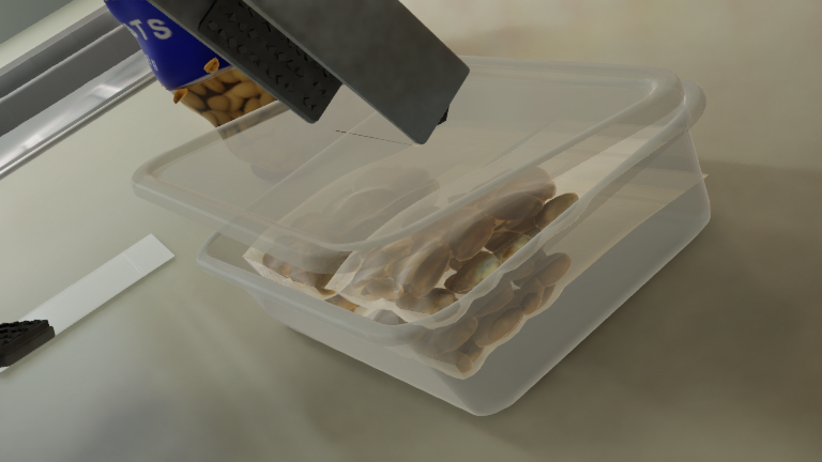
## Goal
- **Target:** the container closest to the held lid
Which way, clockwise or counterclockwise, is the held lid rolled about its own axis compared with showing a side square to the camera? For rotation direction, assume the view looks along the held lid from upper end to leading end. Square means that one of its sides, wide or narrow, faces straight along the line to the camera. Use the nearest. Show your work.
Across its leading end, its midline runs from (206, 226) to (523, 70)
Square to the camera, that would run from (192, 204) to (560, 81)
So it's rolled about 26° counterclockwise
So: counterclockwise
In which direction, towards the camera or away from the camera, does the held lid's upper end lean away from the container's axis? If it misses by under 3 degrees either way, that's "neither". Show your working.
Leading end at (376, 142)
10 mm back along its center line: (366, 112)
If it were straight, that would be at (360, 115)
The difference has a component of 0.1 px away from the camera
At about 0.87 px/mm, that's 0.1 / 0.87 = 0.1 mm
Its upper end leans asin(0.1 / 10) = 1° that way, so its leading end points towards the camera
So: neither
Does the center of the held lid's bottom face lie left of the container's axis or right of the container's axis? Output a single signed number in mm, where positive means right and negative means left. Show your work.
Leading end at (376, 142), container at (413, 179)
Gap along the axis ≈ 15.7 mm
Pushed straight on, it lands at (400, 184)
Its miss has a component of 13.9 px left
Scale that way ≈ 3.22 px/mm
Offset = 13.9 / 3.22 = 4.3 mm
So: -4.3
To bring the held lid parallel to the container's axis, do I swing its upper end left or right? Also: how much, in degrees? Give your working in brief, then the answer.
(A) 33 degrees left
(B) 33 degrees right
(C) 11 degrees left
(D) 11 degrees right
Leading end at (376, 142)
10 mm back along its center line: (366, 112)
If it were straight, that would be at (360, 115)
The difference has a component of 6.3 px right
At about 3.3 px/mm, that's 6.3 / 3.3 = 1.9 mm
Its upper end leans asin(1.9 / 10) = 11° that way, so its leading end points left
So: C
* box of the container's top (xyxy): [177, 74, 739, 354]
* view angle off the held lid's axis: 74 degrees
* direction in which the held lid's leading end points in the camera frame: [0.29, 0.88, 0.36]
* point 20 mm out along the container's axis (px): (382, 125)
